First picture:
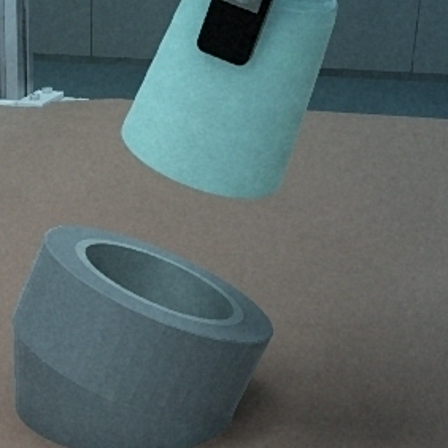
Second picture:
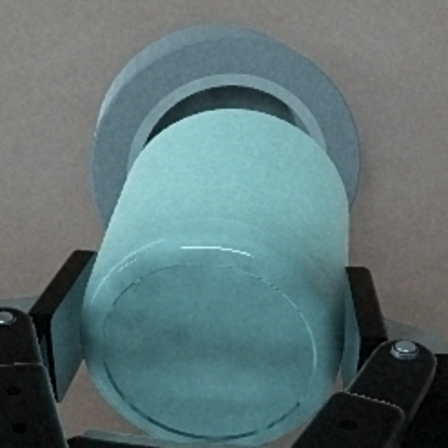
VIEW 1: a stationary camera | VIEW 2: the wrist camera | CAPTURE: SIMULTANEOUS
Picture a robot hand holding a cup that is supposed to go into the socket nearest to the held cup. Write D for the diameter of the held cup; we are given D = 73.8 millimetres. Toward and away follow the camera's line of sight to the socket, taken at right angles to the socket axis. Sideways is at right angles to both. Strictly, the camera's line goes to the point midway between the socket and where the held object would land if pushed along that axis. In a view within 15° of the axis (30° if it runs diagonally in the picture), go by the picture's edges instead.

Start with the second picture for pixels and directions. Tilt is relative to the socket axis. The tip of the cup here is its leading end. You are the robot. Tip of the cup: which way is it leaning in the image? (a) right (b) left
a
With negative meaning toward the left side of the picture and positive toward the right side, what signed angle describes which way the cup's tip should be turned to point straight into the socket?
-12°
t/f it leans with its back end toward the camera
true
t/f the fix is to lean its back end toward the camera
false
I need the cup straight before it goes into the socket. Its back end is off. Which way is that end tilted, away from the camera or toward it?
Toward the camera.
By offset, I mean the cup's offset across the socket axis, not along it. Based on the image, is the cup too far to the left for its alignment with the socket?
Yes
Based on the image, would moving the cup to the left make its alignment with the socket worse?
Yes
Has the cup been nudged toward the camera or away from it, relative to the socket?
Toward it
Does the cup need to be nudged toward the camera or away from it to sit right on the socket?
Away from it
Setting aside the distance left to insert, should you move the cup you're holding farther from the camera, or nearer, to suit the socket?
Farther
